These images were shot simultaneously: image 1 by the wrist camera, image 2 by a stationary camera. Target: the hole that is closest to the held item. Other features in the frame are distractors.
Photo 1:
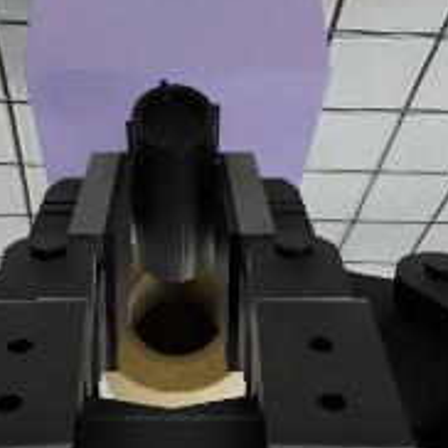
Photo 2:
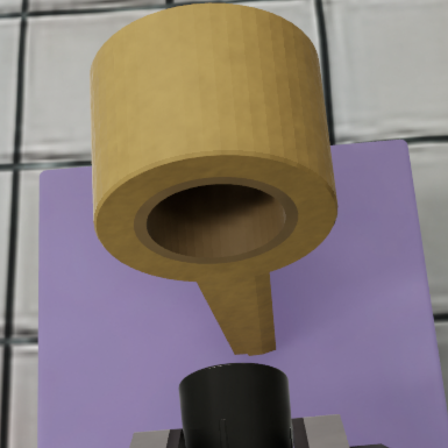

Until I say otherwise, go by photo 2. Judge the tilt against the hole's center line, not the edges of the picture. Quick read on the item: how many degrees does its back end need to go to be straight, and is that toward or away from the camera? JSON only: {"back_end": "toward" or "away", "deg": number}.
{"back_end": "toward", "deg": 5}
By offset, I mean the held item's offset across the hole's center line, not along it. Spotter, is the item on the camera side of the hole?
No
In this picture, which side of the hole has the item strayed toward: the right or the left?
It has strayed toward the right.
